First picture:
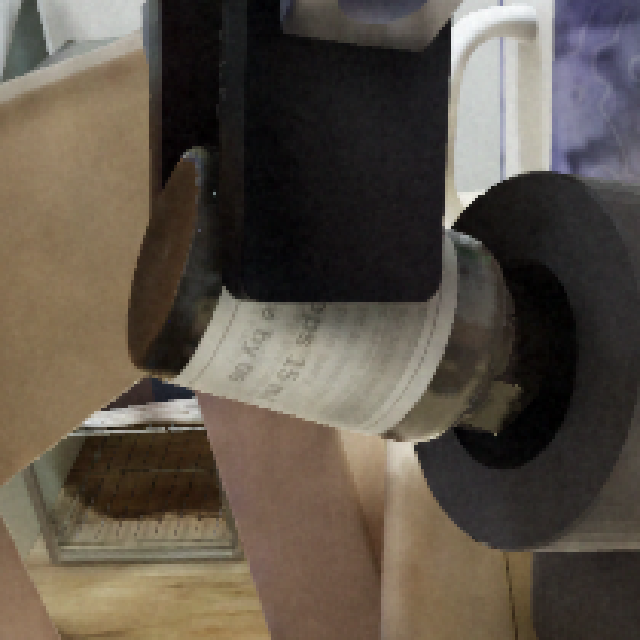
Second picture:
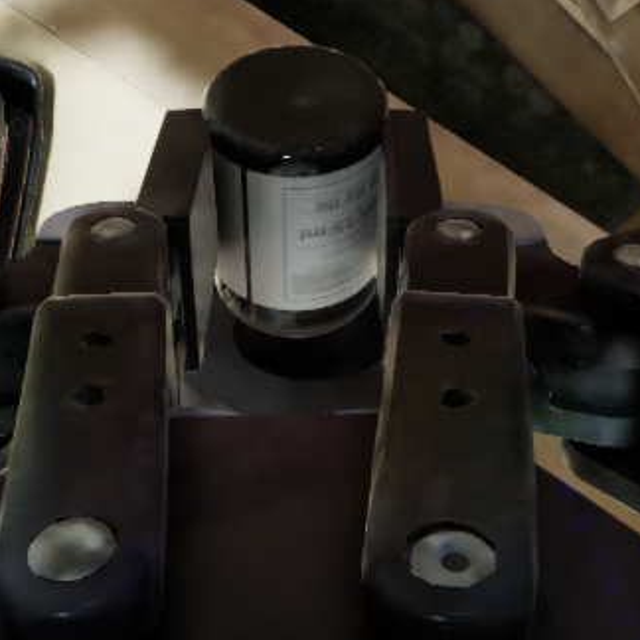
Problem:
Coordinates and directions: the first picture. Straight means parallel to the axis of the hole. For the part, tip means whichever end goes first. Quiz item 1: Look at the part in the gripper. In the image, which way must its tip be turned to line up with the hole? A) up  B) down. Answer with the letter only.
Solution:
A
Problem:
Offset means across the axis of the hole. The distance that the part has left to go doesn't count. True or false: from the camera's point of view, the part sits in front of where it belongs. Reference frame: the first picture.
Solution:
True
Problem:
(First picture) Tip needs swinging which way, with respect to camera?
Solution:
Away from the camera.
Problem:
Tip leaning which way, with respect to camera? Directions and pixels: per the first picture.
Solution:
Toward the camera.
